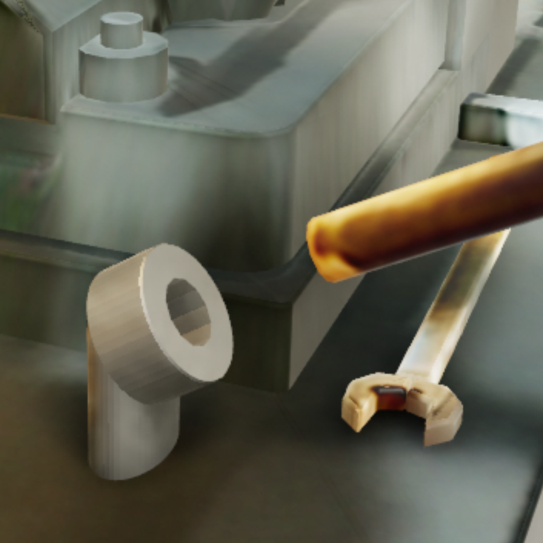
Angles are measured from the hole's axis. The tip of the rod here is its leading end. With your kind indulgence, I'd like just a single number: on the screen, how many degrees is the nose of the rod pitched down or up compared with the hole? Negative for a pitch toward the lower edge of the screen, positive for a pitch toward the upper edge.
+5.5°
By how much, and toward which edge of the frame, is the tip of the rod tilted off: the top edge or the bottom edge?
5.5° toward the top edge
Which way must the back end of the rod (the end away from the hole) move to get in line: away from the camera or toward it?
Toward it
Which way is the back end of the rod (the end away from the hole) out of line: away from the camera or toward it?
Away from the camera
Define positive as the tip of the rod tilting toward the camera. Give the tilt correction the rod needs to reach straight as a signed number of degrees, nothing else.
-1.7
